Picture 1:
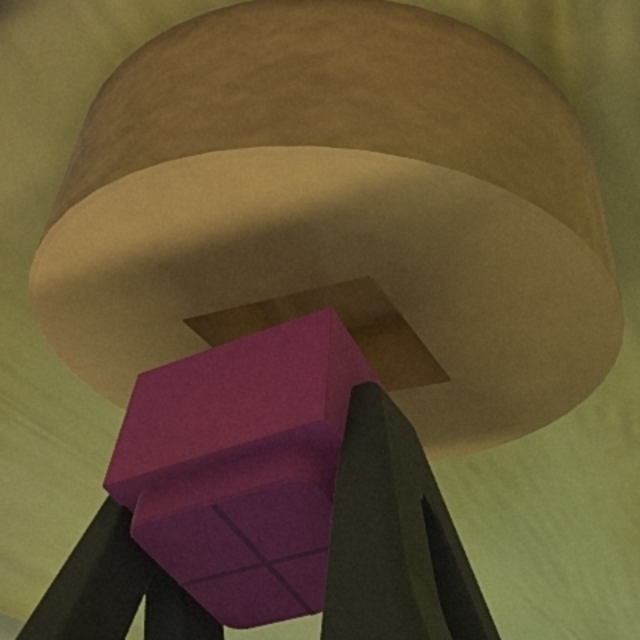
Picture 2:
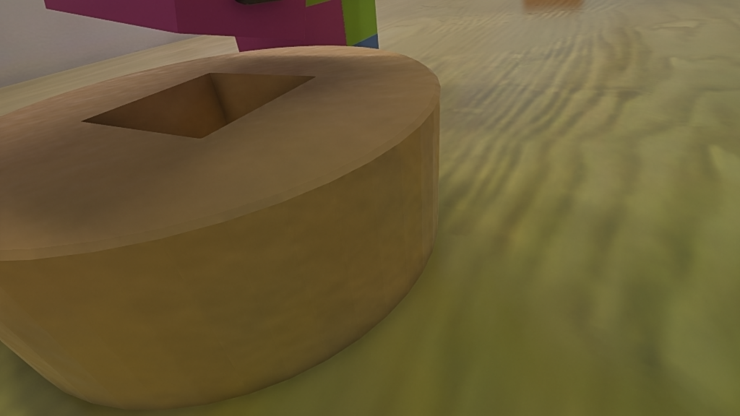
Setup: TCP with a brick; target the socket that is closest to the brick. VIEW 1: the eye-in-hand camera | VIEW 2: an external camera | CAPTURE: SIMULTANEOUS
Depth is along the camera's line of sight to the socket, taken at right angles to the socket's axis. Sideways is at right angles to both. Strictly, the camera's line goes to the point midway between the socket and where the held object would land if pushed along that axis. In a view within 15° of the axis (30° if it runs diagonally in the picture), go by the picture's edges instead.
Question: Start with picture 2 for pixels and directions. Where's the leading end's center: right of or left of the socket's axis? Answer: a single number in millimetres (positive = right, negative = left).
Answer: 1.6
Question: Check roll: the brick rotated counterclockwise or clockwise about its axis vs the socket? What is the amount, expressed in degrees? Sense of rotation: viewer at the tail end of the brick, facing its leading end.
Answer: 0°
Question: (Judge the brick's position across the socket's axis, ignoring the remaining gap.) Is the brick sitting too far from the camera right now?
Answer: Yes
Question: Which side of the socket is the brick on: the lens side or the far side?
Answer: the far side
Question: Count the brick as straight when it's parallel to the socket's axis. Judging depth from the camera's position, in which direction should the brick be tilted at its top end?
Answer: Toward the camera's position
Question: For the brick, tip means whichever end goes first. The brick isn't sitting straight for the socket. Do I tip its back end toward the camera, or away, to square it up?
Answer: Toward
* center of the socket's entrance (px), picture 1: (321, 351)
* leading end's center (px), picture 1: (284, 412)
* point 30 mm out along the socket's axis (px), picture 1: (305, 542)
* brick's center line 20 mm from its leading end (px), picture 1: (270, 532)
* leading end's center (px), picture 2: (190, 26)
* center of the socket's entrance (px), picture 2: (206, 97)
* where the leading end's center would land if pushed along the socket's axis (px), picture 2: (212, 89)
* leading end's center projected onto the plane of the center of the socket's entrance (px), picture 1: (291, 341)
